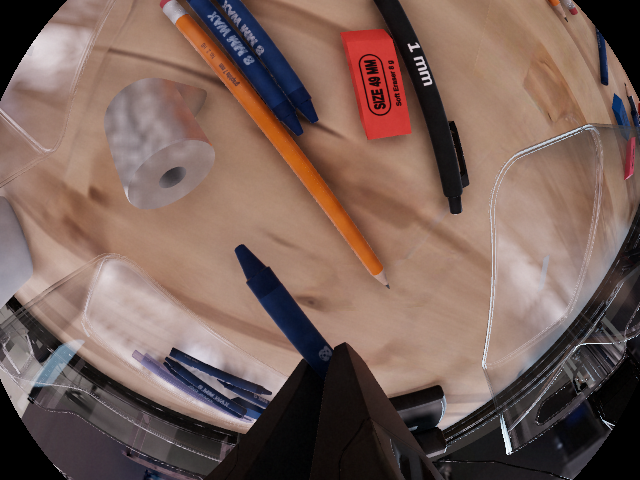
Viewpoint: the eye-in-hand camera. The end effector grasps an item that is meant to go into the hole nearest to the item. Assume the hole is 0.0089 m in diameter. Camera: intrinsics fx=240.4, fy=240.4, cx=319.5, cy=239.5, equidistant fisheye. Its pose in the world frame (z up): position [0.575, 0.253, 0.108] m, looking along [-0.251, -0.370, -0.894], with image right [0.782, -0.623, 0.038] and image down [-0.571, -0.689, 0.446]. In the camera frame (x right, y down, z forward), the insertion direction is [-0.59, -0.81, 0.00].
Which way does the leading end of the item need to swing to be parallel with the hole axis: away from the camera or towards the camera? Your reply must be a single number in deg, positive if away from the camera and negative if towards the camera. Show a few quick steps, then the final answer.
Leading end at [238, 246]
30 mm back along its center line: [302, 333]
If it were straight, that would be at [303, 333]
The difference has a component of 0.7 px away from the camera
At about 0.96 px/mm, that's 0.7 / 0.96 = 0.7 mm
Its rear end leans asin(0.7 / 30) = 1° that way, so its leading end points towards the camera
So: 1
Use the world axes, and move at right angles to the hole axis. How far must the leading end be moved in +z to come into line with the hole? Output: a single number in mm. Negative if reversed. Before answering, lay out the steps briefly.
Move right ≈ -5.7 mm, along [0.83, -0.21, -0.51]
Move away from the camera ≈ -4.4 mm, along [-0.56, -0.32, -0.77]
z: -5.7 × -0.51 + -4.4 × -0.77 = 6.3 mm
So: 6.3
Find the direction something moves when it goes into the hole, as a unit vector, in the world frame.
[0.00, 0.92, -0.38]
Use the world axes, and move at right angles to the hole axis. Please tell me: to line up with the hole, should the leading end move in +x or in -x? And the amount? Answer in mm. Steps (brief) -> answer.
Move right ≈ -5.7 mm, along [0.83, -0.21, -0.51]
Move away from the camera ≈ -4.4 mm, along [-0.56, -0.32, -0.77]
x: -5.7 × 0.83 + -4.4 × -0.56 = -2.3 mm
So: -x, 2.3 mm
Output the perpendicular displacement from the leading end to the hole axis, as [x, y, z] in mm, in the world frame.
[-2.3, 2.6, 6.3]
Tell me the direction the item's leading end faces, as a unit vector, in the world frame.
[0.02, 0.93, -0.37]
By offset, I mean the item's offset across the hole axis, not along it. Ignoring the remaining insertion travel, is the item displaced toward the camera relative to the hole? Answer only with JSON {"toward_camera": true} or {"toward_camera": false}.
{"toward_camera": false}
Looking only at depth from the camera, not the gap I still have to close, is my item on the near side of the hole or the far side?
It's on the far side.
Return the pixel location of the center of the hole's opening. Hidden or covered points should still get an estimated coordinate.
[172, 177]
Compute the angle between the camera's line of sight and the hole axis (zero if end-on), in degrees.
58°
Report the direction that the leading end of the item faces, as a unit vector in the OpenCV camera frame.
[-0.58, -0.82, -0.02]
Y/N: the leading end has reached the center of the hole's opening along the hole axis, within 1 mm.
no
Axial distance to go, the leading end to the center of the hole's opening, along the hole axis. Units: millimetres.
26.7 mm
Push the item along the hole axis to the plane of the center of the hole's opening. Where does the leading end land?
[192, 173]
